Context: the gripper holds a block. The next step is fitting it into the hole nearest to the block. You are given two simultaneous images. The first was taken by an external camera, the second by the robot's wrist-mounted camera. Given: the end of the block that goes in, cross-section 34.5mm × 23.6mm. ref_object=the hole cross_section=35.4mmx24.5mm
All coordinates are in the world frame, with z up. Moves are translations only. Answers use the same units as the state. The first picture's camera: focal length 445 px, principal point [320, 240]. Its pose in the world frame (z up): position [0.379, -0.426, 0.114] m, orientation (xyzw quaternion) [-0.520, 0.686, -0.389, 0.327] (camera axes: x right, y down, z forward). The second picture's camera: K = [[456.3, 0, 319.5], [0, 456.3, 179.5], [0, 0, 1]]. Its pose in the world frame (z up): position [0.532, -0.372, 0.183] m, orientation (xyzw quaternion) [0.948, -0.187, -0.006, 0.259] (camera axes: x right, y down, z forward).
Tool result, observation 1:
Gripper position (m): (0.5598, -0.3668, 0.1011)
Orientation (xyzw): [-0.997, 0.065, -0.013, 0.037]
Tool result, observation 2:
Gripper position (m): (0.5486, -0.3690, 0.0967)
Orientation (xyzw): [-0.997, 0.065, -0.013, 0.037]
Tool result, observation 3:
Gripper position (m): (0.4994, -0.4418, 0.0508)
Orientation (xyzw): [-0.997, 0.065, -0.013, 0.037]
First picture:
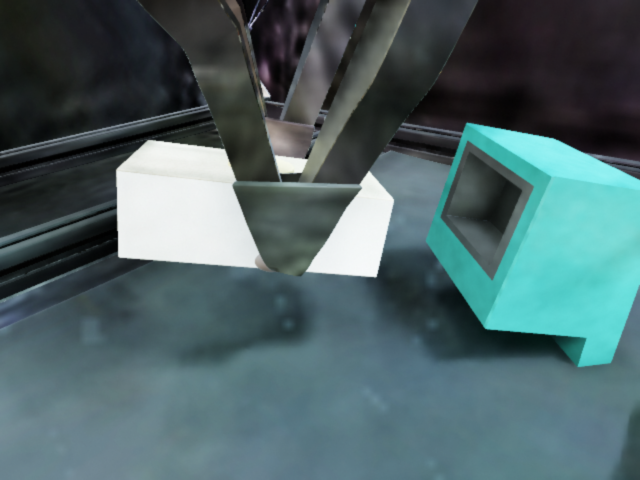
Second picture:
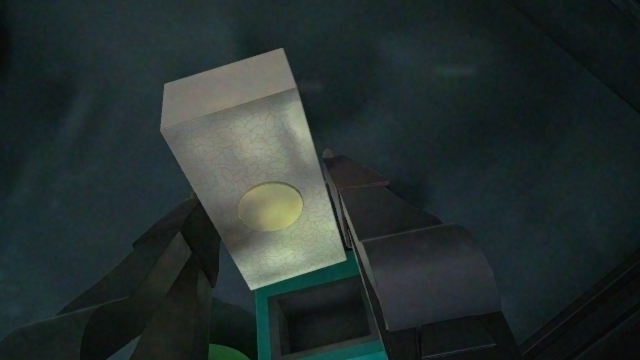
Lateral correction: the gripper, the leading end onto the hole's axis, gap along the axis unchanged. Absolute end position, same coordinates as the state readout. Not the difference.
(0.5009, -0.4441, 0.0592)
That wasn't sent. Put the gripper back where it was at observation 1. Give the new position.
(0.5598, -0.3668, 0.1011)
